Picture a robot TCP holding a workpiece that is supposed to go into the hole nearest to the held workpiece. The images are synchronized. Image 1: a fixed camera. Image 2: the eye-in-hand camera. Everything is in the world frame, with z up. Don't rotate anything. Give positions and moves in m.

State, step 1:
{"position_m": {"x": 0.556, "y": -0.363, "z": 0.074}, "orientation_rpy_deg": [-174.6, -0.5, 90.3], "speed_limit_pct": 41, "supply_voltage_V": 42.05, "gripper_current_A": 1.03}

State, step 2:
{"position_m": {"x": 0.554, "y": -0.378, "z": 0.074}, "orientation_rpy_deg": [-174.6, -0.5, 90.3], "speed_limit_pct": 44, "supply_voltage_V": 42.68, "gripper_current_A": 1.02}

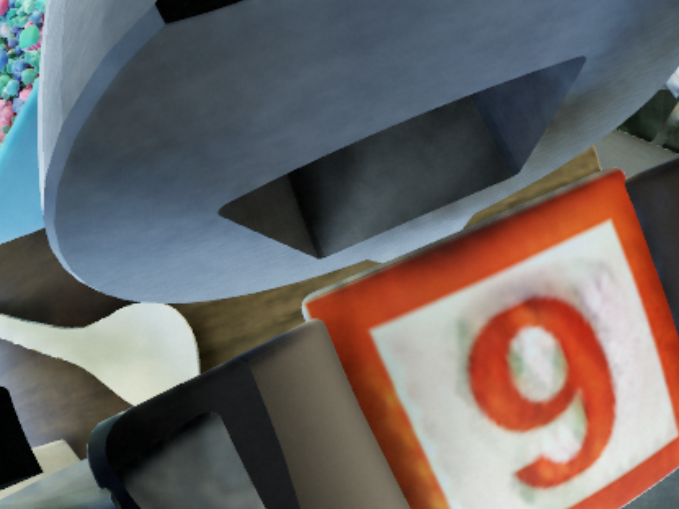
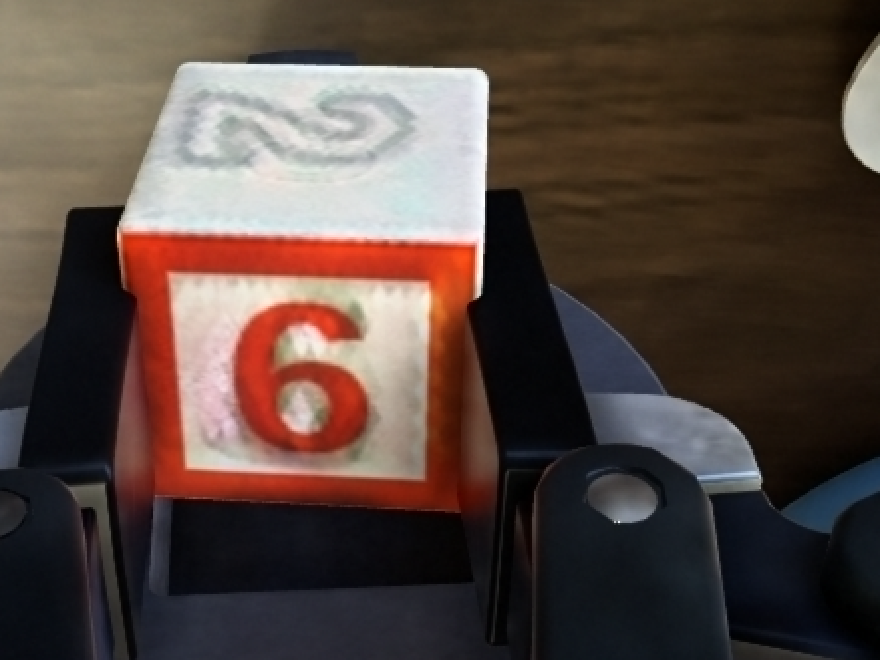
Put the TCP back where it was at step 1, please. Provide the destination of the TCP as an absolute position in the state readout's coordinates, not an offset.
{"x": 0.556, "y": -0.363, "z": 0.074}
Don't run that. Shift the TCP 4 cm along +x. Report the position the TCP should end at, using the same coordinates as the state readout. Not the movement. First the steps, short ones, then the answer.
Now at {"x": 0.554, "y": -0.378, "z": 0.074}
Move by {"x": 0.040, "y": 0.000, "z": 0.000}
x: 0.554 + 0.040 = 0.594
y: -0.378 + 0.000 = -0.378
z: 0.074 + 0.000 = 0.074
So: {"x": 0.594, "y": -0.378, "z": 0.074}
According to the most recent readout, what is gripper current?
1.02 A
